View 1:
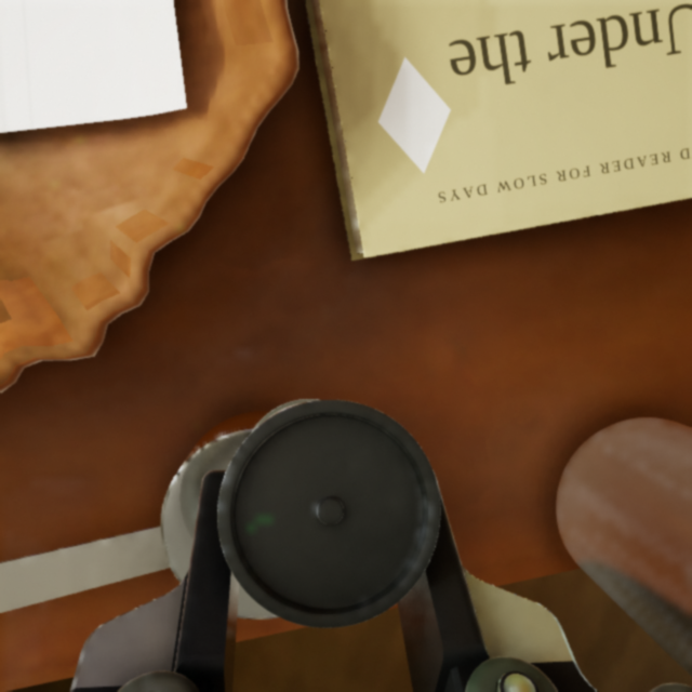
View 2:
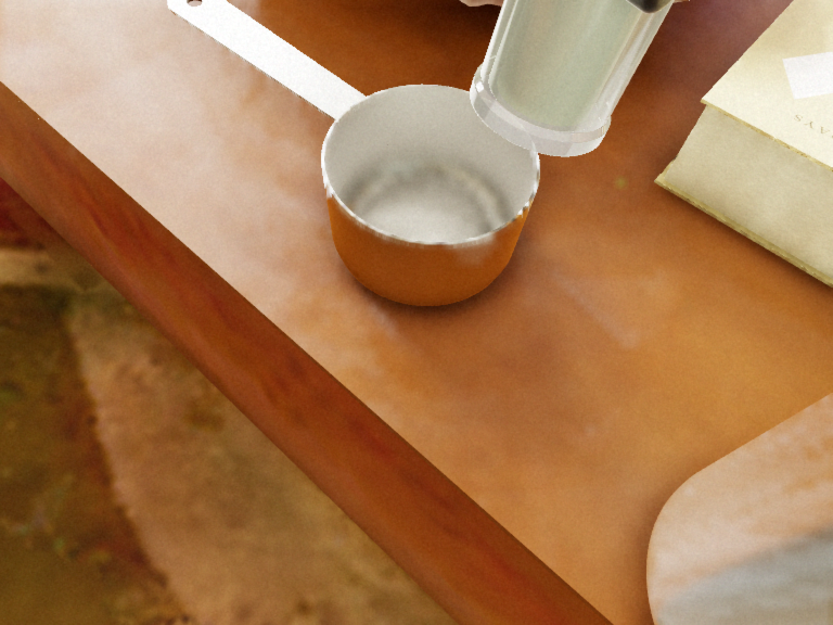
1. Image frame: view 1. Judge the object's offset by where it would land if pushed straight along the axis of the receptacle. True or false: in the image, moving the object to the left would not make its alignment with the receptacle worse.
True
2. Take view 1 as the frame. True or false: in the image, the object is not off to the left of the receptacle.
True
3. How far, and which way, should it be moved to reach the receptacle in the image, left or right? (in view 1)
12 mm left
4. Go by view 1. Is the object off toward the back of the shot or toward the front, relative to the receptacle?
Toward the front
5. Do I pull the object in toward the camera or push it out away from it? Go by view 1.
Push it out away from the camera, 21 mm.
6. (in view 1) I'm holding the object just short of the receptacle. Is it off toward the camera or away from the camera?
It's off toward the camera.
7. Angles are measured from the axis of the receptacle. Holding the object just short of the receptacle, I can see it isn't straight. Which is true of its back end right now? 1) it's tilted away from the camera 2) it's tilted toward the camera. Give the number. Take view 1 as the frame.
2
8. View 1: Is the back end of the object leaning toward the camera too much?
Yes
